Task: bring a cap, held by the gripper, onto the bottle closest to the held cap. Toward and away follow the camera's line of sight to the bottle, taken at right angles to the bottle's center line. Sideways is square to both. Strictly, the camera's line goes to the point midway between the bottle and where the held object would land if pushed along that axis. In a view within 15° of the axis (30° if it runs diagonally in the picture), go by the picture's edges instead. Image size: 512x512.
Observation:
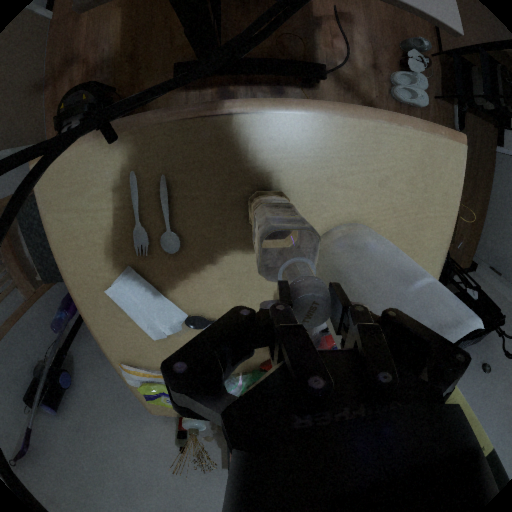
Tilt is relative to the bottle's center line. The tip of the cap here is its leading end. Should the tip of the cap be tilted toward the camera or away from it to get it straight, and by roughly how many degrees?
Toward the camera, 6°
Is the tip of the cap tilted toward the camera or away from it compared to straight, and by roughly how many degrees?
Away from the camera, 6°
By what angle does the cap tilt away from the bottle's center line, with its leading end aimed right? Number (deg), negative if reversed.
6
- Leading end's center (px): [307, 294]
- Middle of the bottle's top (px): [303, 289]
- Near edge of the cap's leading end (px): [300, 277]
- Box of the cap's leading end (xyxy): [285, 275, 328, 311]
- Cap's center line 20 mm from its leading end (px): [310, 311]
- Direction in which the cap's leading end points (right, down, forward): [0.07, -0.42, 0.91]
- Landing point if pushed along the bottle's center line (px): [305, 289]
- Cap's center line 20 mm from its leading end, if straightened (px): [314, 312]
